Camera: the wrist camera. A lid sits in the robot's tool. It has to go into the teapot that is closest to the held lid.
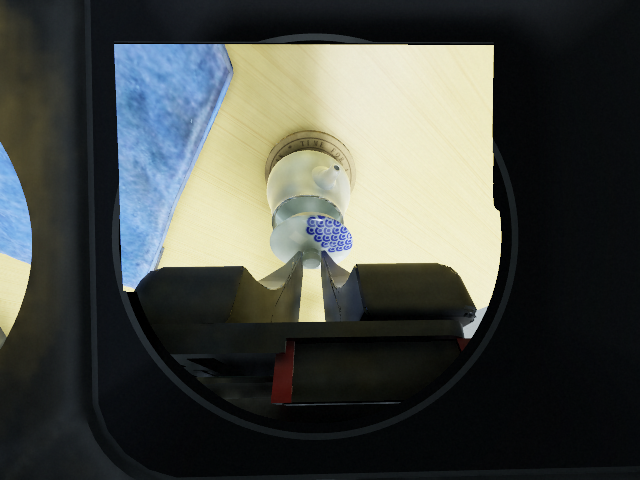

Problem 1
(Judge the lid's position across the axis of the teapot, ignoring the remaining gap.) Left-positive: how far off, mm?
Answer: -3.1 mm

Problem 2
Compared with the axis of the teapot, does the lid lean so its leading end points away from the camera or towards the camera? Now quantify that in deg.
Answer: towards, 4.6°

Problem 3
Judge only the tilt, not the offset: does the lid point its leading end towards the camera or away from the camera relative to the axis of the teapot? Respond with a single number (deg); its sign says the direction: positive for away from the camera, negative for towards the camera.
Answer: -4.6

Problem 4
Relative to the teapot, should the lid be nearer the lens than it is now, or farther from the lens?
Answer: Farther

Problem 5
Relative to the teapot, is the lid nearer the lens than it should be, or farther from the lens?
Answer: Nearer
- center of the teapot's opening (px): (308, 226)
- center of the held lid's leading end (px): (311, 235)
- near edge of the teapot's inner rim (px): (308, 197)
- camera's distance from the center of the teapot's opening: 18.5 cm
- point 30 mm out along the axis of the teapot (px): (307, 251)
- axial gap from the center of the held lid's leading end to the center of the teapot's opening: 15.4 mm
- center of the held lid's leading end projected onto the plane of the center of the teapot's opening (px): (311, 223)
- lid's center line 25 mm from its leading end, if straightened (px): (311, 258)
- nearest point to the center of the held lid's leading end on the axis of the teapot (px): (307, 238)
